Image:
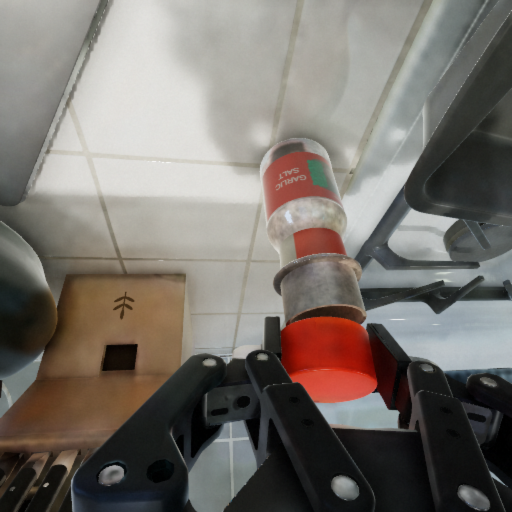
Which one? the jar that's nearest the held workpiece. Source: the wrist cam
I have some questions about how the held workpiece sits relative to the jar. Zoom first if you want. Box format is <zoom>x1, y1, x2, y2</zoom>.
<zoom>240, 230, 420, 410</zoom>
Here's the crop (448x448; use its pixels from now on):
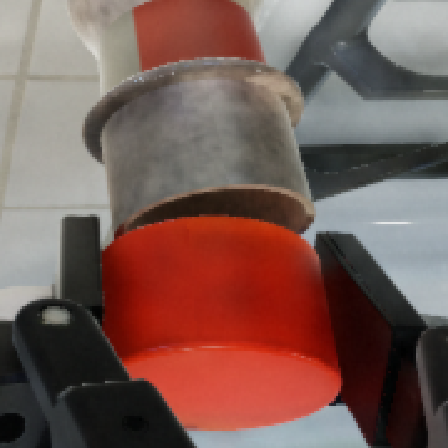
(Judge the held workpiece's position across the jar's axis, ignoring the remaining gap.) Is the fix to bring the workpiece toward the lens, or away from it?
Toward the lens, 7.5 mm.
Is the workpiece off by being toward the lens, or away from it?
Away from the lens, 7.5 mm.
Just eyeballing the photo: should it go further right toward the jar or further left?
It should go further right.
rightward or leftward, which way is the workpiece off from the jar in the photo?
leftward
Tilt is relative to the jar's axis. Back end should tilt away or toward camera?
away
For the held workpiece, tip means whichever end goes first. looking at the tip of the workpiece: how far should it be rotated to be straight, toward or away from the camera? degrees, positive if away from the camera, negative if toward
-6°
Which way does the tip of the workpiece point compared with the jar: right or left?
Right
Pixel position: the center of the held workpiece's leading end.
(204, 270)
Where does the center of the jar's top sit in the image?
(213, 230)
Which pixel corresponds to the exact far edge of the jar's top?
(219, 265)
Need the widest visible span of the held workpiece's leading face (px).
225
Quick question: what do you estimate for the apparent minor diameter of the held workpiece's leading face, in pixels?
101
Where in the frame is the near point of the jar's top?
(205, 187)
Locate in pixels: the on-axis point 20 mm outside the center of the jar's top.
(235, 337)
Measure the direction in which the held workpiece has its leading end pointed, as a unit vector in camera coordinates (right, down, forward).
[0.04, -0.77, 0.64]
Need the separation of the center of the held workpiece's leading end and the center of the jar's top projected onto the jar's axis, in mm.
4.7
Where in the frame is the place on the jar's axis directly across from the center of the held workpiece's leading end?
(218, 253)
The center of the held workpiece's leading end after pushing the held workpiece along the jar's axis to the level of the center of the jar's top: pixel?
(199, 247)
